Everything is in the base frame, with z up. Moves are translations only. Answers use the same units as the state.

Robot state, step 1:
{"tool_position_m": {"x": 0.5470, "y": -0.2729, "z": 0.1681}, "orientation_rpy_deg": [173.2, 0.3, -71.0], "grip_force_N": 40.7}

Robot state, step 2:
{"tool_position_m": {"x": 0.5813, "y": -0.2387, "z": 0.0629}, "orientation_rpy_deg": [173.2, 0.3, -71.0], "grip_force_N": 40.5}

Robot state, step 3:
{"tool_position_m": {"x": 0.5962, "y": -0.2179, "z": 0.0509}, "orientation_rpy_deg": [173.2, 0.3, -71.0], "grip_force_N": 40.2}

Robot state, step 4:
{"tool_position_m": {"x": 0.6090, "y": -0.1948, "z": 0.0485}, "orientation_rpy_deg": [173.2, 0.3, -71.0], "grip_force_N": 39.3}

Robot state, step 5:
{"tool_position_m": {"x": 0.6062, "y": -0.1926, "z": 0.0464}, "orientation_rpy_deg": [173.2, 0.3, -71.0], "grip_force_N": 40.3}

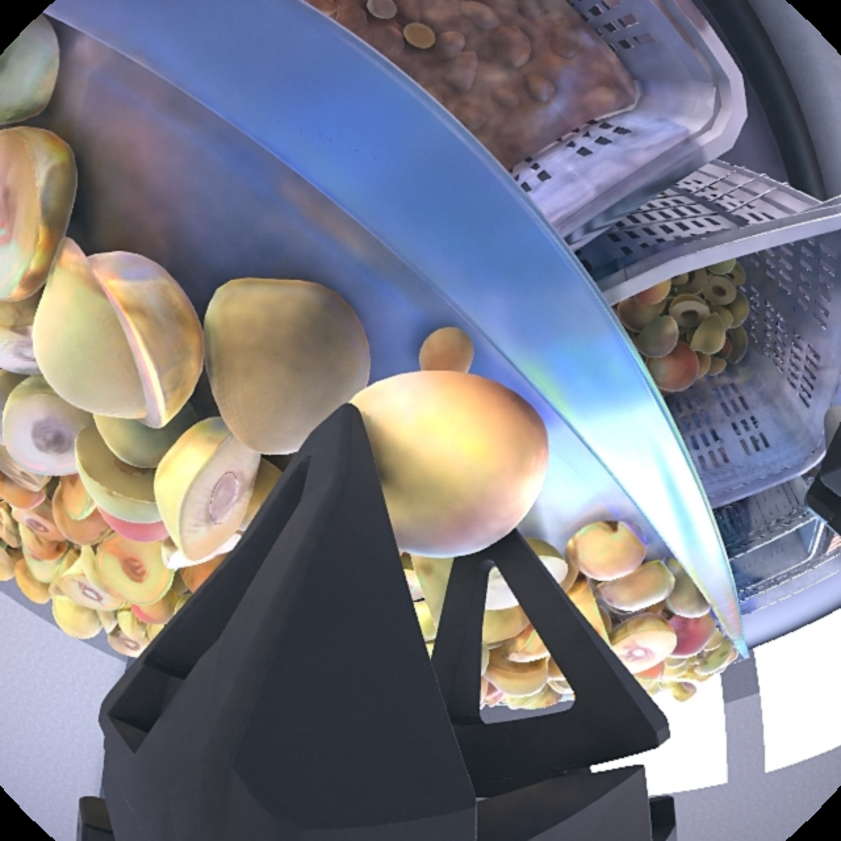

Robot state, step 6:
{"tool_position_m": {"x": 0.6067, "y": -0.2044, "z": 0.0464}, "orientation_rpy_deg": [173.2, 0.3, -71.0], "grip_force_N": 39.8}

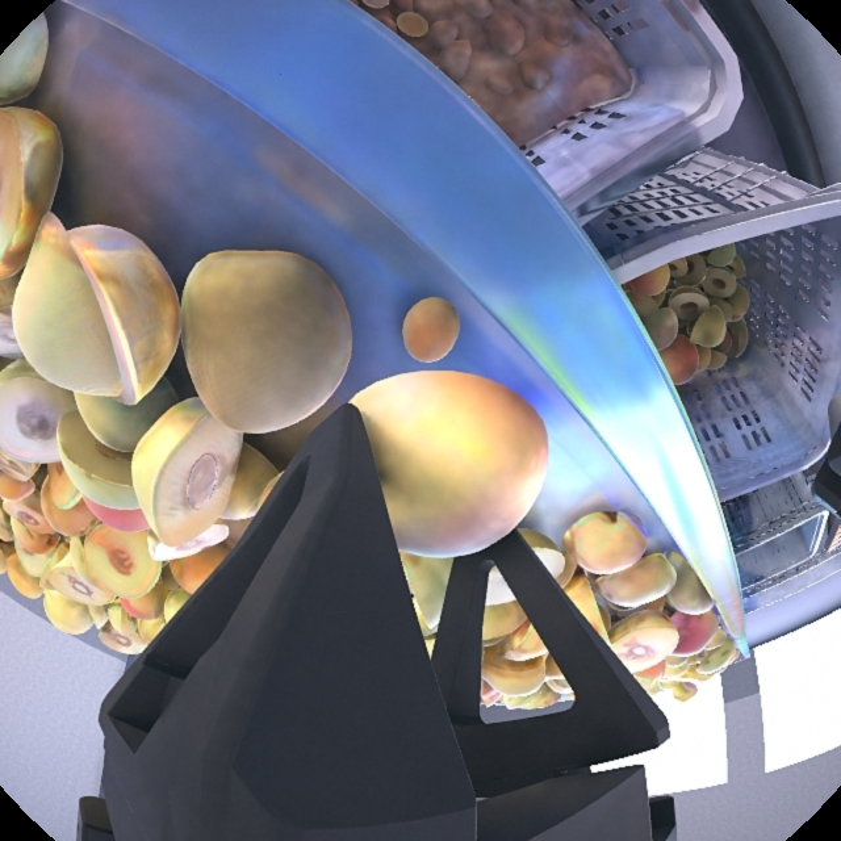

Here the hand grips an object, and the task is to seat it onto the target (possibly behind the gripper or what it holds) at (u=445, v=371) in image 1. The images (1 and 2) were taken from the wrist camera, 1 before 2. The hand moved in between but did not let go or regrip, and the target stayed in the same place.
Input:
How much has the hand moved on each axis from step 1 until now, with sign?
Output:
{"x": 0.0597, "y": 0.0685, "z": -0.1217}
